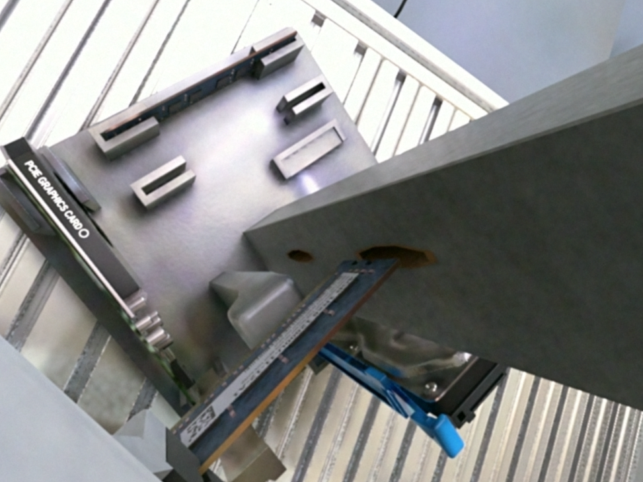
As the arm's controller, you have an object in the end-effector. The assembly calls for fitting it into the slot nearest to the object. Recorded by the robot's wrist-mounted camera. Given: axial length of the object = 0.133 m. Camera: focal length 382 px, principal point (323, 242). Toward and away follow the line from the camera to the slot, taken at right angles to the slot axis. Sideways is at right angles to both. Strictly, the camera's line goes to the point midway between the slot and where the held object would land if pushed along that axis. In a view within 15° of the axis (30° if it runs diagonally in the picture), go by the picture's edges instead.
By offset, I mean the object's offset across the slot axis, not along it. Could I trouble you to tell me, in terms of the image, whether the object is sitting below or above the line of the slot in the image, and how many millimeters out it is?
Above, 2.3 mm
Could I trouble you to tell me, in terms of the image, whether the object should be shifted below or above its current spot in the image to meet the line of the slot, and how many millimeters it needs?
Below, 2.3 mm
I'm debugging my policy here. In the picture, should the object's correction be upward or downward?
Downward
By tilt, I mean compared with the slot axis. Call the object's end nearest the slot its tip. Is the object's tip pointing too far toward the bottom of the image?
No
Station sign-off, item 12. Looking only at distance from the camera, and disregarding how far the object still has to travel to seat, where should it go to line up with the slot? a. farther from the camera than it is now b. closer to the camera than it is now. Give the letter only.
b
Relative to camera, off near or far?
Far
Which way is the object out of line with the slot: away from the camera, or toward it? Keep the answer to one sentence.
It is out of line away from the camera.
